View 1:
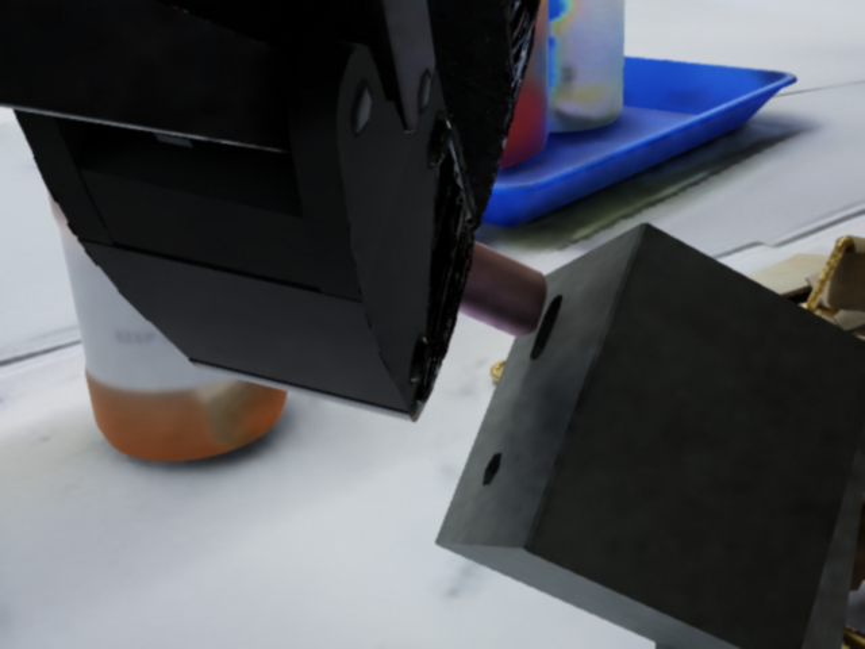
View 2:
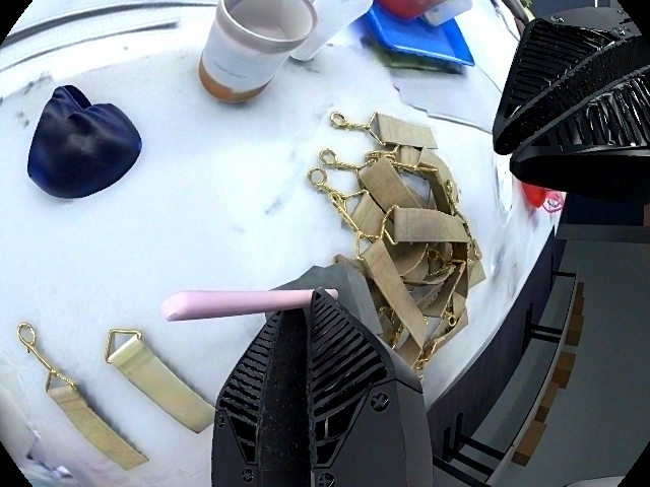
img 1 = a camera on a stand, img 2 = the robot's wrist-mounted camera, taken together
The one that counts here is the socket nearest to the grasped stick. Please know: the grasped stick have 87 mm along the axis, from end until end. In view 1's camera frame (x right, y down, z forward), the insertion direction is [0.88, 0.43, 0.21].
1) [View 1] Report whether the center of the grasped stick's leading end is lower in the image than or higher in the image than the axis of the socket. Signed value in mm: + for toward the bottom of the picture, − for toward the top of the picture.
-2
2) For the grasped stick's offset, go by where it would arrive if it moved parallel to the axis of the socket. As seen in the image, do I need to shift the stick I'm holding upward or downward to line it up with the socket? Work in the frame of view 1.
downward
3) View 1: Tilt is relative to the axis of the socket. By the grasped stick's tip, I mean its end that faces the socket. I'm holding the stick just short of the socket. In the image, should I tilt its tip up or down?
Down
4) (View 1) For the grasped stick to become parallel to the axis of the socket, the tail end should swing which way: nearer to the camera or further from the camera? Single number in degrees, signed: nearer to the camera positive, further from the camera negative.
-8.9
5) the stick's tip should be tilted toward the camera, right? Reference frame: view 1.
yes
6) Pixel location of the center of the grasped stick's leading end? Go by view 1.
[537, 308]
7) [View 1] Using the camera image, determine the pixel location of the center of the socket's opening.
[546, 327]
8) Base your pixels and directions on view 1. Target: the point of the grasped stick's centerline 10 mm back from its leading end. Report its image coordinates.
[488, 286]
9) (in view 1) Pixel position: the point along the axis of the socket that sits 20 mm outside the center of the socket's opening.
[443, 275]
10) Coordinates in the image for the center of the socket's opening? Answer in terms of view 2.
[327, 296]
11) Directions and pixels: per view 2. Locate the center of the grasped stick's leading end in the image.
[329, 296]
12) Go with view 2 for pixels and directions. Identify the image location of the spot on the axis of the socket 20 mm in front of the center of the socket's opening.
[310, 290]
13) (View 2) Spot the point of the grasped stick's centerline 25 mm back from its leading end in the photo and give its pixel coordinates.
[303, 299]
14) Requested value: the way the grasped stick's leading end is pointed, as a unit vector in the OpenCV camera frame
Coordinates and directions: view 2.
[0.43, 0.14, 0.89]
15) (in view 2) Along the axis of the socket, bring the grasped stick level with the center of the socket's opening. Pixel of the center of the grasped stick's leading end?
[331, 297]
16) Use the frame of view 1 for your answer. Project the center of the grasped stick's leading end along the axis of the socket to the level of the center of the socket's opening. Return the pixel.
[553, 316]
